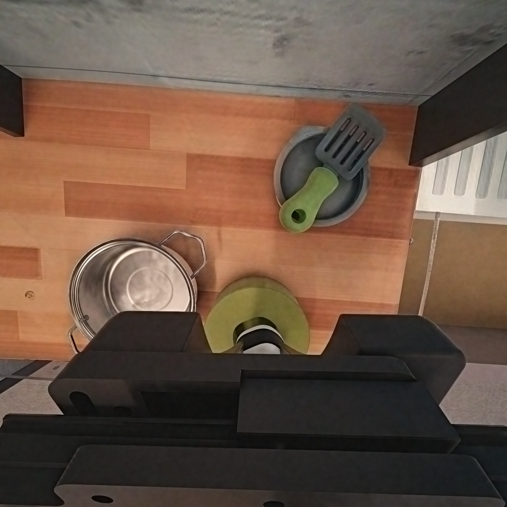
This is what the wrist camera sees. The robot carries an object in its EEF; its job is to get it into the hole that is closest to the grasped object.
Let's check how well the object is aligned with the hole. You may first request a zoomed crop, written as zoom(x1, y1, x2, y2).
zoom(210, 300, 310, 400)
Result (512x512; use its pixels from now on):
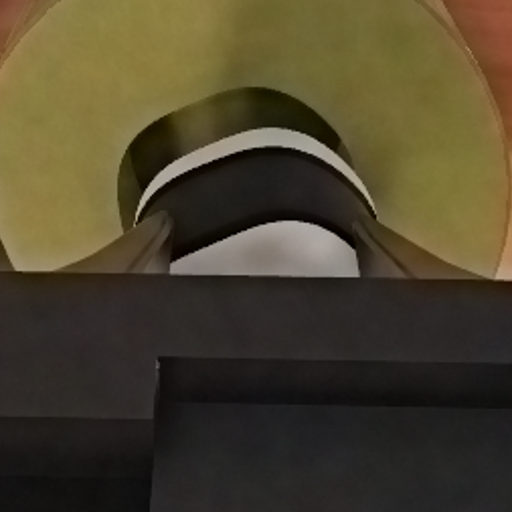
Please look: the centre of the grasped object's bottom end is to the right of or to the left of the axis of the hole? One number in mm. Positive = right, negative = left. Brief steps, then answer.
Leading end at (255, 233), hole at (236, 200)
Gap along the axis ≈ 4.6 mm
Pushed straight in, it lands at (254, 216)
Its miss has a component of 16.9 px right
Scale that way ≈ 6.67 px/mm
Offset = 16.9 / 6.67 = 2.5 mm
=> 2.5
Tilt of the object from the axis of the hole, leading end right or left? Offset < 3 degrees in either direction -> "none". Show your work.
Leading end at (255, 233)
10 mm back along its center line: (257, 273)
If it were straight, that would be at (257, 274)
The difference has a component of 0.2 px left
At about 7.29 px/mm, that's 0.2 / 7.29 = 0.0 mm
Its back end leans asin(0.0 / 10) = 0° that way
=> none
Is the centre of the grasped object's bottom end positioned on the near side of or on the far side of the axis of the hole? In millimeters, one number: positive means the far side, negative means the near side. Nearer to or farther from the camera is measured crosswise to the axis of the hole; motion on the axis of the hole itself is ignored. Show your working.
Leading end at (255, 233), hole at (236, 200)
Gap along the axis ≈ 4.6 mm
Pushed straight in, it lands at (254, 216)
Its miss has a component of 16.6 px to the far side
Scale that way ≈ 6.24 px/mm
Offset = 16.6 / 6.24 = 2.7 mm
=> 2.7
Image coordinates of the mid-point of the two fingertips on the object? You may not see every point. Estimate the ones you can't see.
(257, 239)
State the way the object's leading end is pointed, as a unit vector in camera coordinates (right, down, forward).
[0.00, -0.13, 0.99]
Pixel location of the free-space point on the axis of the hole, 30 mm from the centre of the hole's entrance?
(240, 328)
